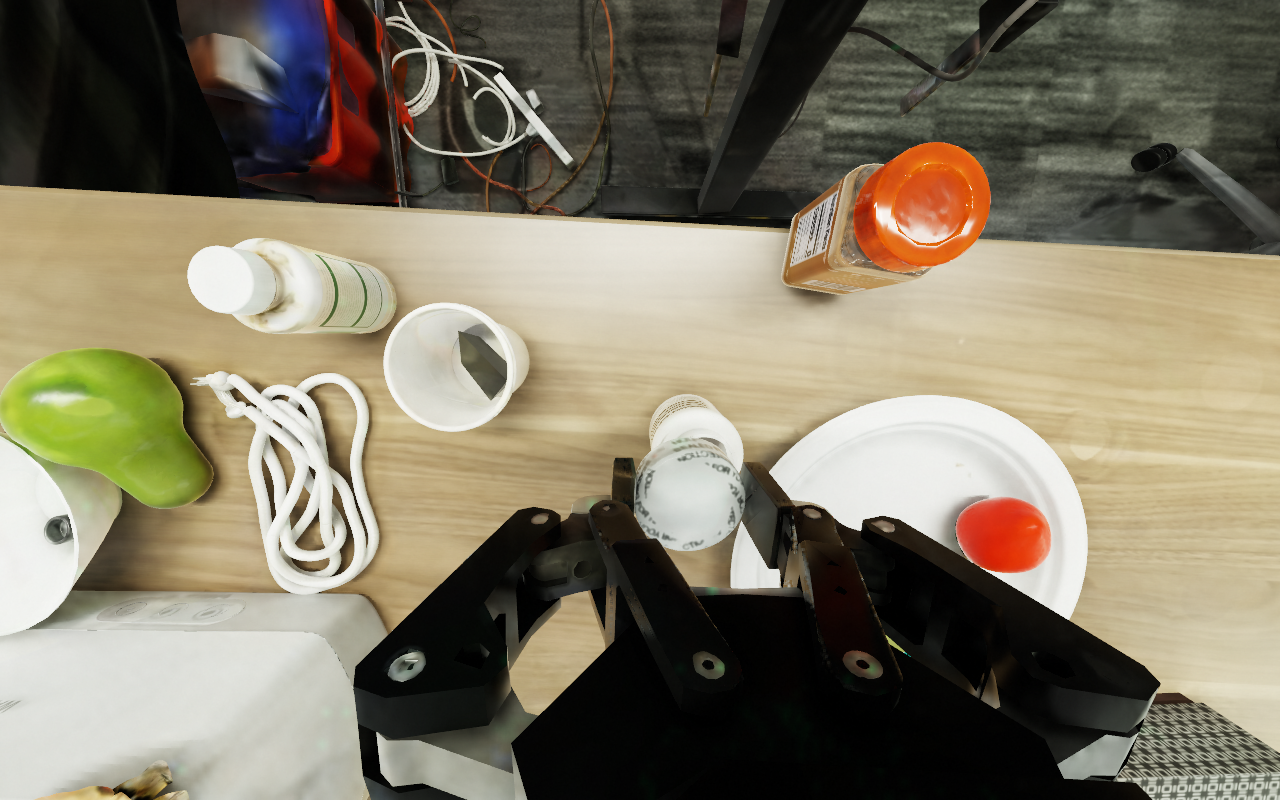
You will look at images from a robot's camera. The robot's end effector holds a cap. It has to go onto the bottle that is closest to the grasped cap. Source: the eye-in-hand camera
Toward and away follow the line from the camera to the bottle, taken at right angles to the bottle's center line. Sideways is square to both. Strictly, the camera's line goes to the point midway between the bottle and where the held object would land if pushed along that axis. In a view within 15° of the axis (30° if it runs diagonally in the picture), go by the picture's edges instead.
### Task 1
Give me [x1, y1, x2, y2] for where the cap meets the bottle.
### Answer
[540, 360, 750, 570]
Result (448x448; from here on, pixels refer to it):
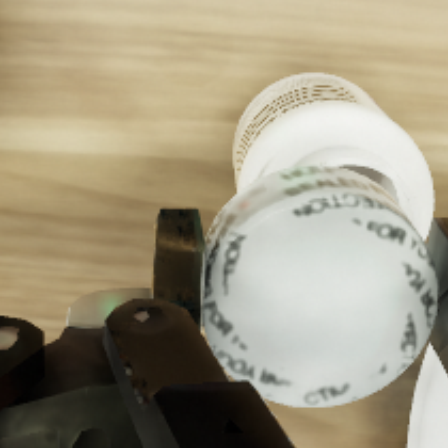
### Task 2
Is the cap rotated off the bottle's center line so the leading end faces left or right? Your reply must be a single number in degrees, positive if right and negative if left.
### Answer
-1
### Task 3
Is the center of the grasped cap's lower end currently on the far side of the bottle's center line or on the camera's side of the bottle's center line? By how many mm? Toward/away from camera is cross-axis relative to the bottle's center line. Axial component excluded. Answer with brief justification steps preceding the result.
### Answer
Leading end at (307,262), bottle at (348,229)
Gap along the axis ≈ 30.9 mm
Pushed straight on, it lands at (293,214)
Its miss has a component of 32.7 px towards the camera
Scale that way ≈ 4.55 px/mm
Offset = 32.7 / 4.55 = 7.2 mm
So: Camera's side, 7.2 mm
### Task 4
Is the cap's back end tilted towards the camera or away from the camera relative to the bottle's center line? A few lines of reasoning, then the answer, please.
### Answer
If it were straight, the cap would be seen about 20° from end-on
It's seen about 28° from end-on
Its back end leans 28 - 20 = 8° away from the camera, so its leading end points towards the camera
So: Away
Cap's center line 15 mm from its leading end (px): (322,302)
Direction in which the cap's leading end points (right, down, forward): [-0.07, -0.27, 0.96]
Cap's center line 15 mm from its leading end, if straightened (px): (316,292)
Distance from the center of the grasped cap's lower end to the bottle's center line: 12.1 mm
